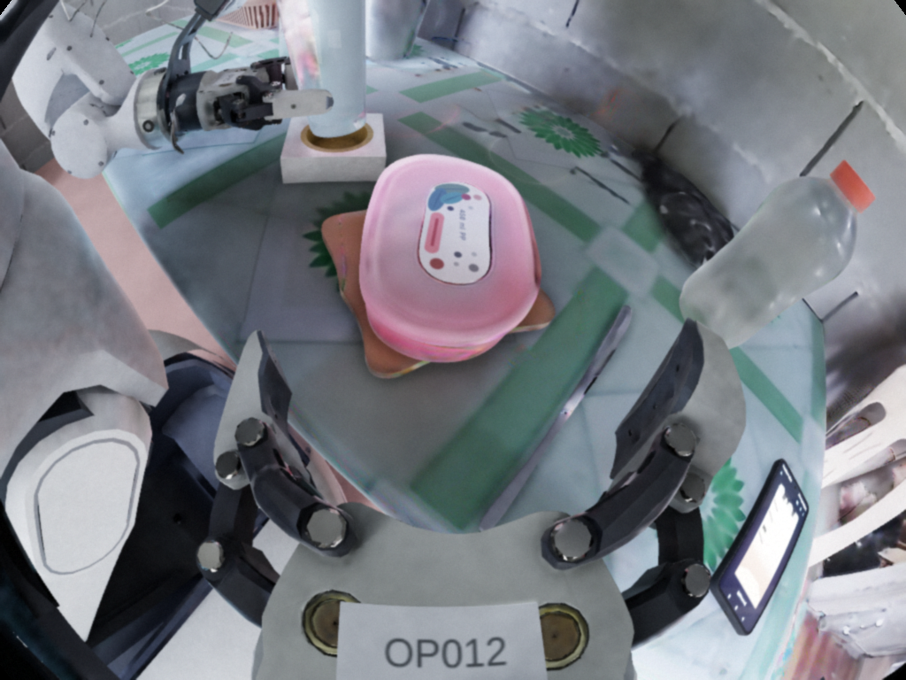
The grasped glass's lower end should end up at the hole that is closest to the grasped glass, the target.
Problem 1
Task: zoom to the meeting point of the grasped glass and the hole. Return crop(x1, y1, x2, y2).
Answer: crop(200, 0, 430, 230)
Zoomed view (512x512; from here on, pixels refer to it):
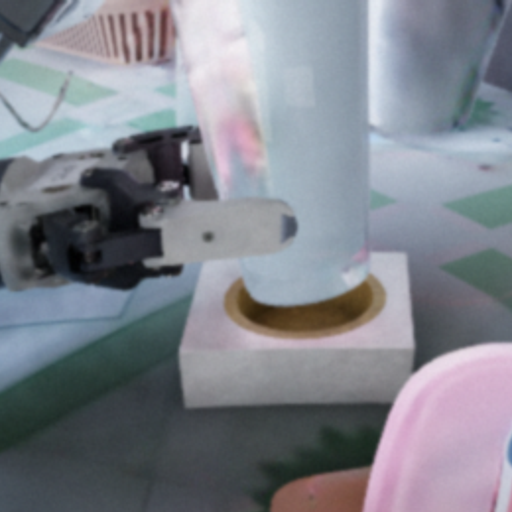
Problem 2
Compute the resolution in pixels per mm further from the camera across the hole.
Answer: 1.2
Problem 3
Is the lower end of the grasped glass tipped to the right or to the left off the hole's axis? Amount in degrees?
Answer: right, 10°
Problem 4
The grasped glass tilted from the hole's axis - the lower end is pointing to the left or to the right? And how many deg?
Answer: right, 10°
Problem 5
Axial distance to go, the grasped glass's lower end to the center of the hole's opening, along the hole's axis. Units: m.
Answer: 0.007 m
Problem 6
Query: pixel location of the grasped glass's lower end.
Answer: [309, 278]
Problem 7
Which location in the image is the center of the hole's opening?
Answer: [305, 295]
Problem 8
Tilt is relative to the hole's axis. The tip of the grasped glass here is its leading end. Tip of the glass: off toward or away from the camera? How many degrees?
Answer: Toward, 4°
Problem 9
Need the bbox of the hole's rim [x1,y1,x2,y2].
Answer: [236, 264, 373, 331]
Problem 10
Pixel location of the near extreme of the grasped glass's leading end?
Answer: [307, 306]
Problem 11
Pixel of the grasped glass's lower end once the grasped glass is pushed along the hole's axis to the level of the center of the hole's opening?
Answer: [308, 292]
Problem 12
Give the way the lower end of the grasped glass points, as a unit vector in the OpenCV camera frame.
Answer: [-0.03, 0.52, 0.85]
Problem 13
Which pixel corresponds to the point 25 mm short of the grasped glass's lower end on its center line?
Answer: [300, 226]
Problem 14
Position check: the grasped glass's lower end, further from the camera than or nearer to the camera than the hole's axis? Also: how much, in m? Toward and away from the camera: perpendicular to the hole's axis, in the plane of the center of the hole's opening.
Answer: further, 0.002 m
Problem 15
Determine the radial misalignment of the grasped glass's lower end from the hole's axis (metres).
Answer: 0.003 m
